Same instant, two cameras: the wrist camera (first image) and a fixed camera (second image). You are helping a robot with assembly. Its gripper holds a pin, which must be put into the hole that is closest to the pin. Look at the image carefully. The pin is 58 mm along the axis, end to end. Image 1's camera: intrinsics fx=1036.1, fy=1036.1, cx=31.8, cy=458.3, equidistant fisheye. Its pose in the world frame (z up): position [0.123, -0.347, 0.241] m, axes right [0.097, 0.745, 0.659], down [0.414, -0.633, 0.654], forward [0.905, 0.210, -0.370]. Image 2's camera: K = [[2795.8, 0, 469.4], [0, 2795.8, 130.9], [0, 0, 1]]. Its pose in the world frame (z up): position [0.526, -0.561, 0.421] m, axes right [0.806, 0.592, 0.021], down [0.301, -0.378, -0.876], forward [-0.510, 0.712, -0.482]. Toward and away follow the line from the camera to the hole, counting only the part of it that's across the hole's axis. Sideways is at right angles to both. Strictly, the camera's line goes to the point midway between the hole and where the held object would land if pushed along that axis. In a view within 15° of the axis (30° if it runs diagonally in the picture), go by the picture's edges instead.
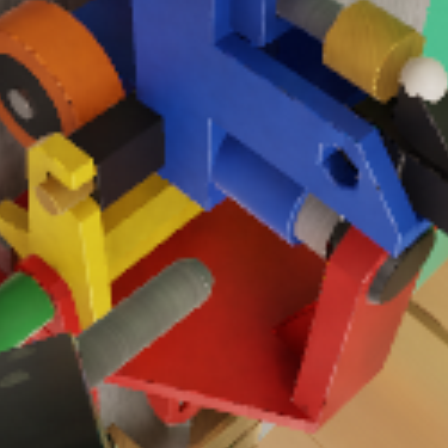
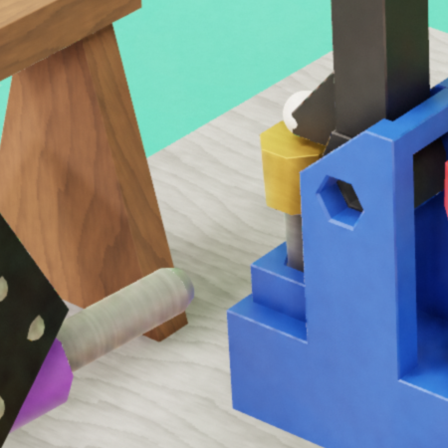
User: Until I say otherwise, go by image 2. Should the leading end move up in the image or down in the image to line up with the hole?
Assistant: Down
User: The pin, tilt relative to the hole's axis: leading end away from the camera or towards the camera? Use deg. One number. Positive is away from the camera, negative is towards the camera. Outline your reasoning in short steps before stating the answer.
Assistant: If it were straight, the pin would be seen about 52° from end-on
It's seen about 55° from end-on
Its tail end leans 55 - 52 = 3° away from the camera, so its leading end points towards the camera
=> -3
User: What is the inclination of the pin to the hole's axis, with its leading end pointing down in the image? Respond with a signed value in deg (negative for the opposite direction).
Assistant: 4
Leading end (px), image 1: (200, 273)
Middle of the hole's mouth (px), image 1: (338, 167)
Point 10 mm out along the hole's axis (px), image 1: (302, 195)
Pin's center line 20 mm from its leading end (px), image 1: (111, 341)
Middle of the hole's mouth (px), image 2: (340, 202)
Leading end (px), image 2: (181, 284)
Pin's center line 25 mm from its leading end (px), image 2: (67, 346)
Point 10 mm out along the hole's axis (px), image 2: (303, 227)
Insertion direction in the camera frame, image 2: [0.59, -0.40, 0.70]
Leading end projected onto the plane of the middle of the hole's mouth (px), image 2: (324, 190)
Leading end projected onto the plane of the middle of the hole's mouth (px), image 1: (346, 159)
